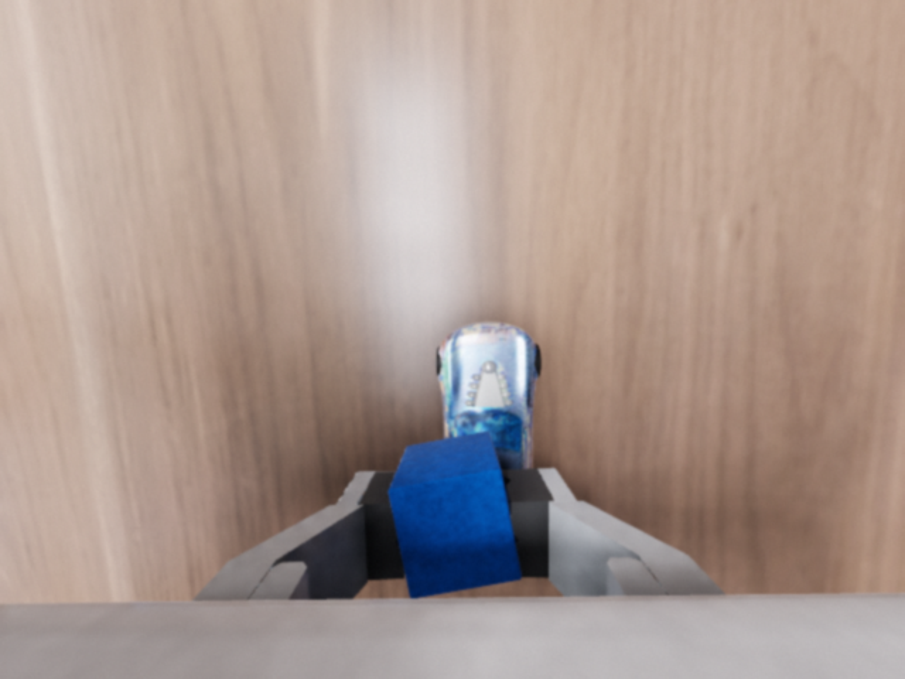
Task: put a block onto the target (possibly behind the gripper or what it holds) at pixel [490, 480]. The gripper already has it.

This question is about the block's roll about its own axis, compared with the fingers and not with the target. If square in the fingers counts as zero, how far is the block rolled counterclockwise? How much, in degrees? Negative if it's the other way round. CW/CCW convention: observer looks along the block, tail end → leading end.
10

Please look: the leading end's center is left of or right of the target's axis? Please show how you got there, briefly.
Leading end at [455, 478], target at [490, 480]
Gap along the axis ≈ 2.2 mm
Pushed straight on, it lands at [455, 474]
Its miss has a component of 34.4 px left
Scale that way ≈ 3.31 px/mm
Offset = 34.4 / 3.31 = 10.4 mm
So: Left

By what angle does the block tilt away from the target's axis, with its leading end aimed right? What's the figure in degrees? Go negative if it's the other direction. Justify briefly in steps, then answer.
Leading end at [455, 478]
20 mm back along its center line: [455, 521]
If it were straight, that would be at [450, 527]
The difference has a component of 5.0 px right
At about 4.32 px/mm, that's 5.0 / 4.32 = 1.2 mm
Its tail end leans asin(1.2 / 20) = 3° that way, so its leading end points left
So: -3

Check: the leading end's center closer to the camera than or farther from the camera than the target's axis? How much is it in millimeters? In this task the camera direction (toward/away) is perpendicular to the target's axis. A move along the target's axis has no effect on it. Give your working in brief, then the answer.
Leading end at [455, 478], target at [490, 480]
Gap along the axis ≈ 2.2 mm
Pushed straight on, it lands at [455, 474]
Its miss has a component of 4.9 px closer to the camera
Scale that way ≈ 3.11 px/mm
Offset = 4.9 / 3.11 = 1.6 mm
So: Closer, 1.6 mm

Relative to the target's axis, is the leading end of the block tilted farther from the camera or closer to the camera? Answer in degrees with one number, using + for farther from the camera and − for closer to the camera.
4

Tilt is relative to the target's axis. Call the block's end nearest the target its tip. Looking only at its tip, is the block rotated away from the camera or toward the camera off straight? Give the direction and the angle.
Away from the camera, 4°

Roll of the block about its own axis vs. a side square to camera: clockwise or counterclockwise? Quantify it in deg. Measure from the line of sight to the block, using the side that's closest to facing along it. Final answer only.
Counterclockwise, 11°
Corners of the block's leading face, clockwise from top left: [406, 445], [488, 430], [504, 511], [422, 526]
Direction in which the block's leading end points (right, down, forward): [0.01, -0.04, 1.00]
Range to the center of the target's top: 10.2 cm
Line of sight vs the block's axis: 27°
